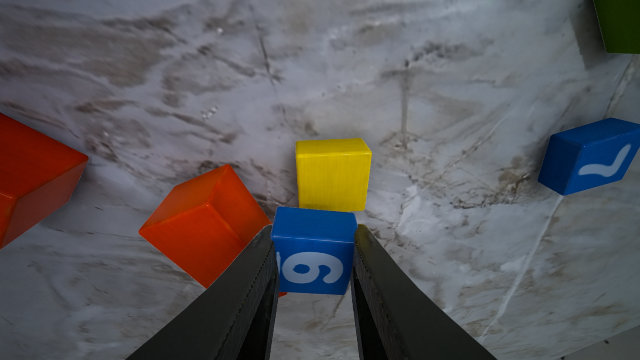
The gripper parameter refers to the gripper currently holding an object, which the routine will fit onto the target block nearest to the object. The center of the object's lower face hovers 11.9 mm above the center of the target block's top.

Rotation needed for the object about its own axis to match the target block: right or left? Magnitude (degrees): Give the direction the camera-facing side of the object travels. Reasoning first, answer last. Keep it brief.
Across its leading end, its midline runs from (275, 233) to (347, 238)
Matched to the target block, that would run from (275, 237) to (348, 235)
So it's rolled about 8° right
=> left, 8 deg
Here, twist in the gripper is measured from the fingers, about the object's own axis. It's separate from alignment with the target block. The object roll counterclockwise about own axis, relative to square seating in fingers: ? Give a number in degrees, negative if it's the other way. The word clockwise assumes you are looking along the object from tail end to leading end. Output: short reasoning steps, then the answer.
Across its leading end, its midline runs from (275, 233) to (347, 238)
Square in the fingers, that would run from (275, 236) to (348, 235)
So it's rolled about 7° clockwise
=> -7
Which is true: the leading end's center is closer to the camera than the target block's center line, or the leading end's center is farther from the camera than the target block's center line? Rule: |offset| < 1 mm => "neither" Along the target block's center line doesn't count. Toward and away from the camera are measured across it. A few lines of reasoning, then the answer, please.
Leading end at (312, 236), target block at (334, 186)
Gap along the axis ≈ 11.9 mm
Pushed straight on, it lands at (310, 215)
Its miss has a component of 24.5 px farther from the camera
Scale that way ≈ 1.92 px/mm
Offset = 24.5 / 1.92 = 12.8 mm
=> farther
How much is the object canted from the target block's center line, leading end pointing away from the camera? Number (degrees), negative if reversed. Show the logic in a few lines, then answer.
If it were straight, the object would be seen about 46° from end-on
It's seen about 46° from end-on
Its tail end leans 46 - 46 = 0°
=> 0
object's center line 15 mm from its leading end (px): (312, 270)
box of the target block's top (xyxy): [295, 151, 373, 216]
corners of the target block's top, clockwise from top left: (295, 155), (373, 151), (365, 211), (299, 216)
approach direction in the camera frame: [-0.11, -0.52, 0.85]
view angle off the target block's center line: 35 deg
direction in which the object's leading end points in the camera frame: [-0.03, -0.52, 0.85]
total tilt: 5 deg
